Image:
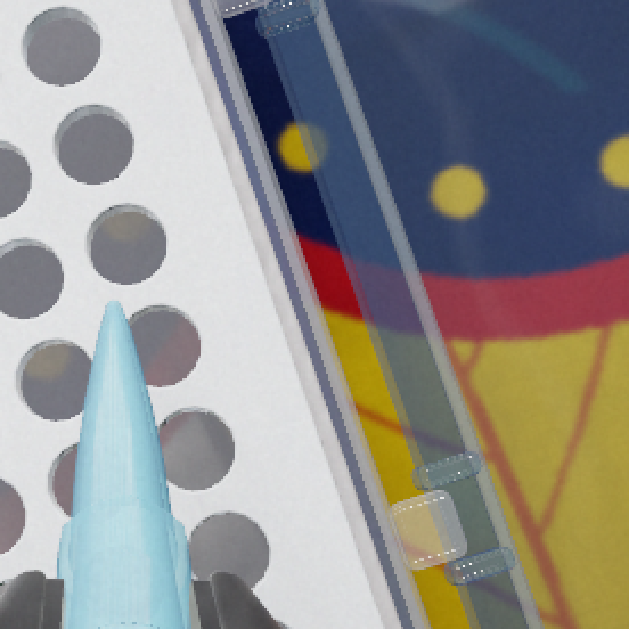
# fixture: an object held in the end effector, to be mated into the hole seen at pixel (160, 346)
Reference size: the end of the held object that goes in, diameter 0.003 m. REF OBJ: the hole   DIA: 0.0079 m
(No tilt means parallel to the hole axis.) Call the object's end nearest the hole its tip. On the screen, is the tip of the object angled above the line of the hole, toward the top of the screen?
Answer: Yes

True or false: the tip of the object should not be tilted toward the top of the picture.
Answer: True

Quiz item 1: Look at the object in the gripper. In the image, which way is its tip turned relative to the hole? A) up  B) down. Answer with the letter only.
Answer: A

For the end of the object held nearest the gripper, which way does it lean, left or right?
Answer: right

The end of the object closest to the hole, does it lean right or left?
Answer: It leans left.

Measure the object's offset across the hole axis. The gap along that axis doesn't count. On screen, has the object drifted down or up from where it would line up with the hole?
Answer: Up

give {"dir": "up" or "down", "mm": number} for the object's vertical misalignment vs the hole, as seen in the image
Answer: {"dir": "up", "mm": 3.1}

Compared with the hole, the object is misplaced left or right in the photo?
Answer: Left

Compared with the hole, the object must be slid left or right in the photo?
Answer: Right
